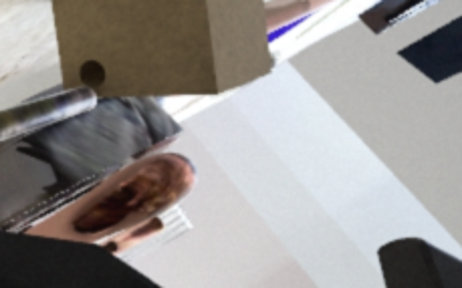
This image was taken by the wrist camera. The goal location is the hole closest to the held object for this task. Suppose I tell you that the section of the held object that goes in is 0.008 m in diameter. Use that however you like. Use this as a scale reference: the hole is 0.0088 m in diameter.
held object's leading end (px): (86, 97)
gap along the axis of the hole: 0.8 mm
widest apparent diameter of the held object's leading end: 26 px
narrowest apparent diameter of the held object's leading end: 23 px
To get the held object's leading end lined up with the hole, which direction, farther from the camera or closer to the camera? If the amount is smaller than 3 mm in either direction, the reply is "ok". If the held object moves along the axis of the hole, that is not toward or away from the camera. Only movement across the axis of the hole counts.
closer
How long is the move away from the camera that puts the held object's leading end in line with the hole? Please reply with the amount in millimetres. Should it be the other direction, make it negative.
-4.3
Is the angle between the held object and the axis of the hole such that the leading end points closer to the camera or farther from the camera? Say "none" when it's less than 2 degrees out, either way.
farther
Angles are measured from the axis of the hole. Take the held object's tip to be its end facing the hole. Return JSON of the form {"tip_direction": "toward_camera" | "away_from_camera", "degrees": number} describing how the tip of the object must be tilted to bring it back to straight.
{"tip_direction": "toward_camera", "degrees": 5}
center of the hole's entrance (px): (92, 74)
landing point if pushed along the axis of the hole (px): (87, 97)
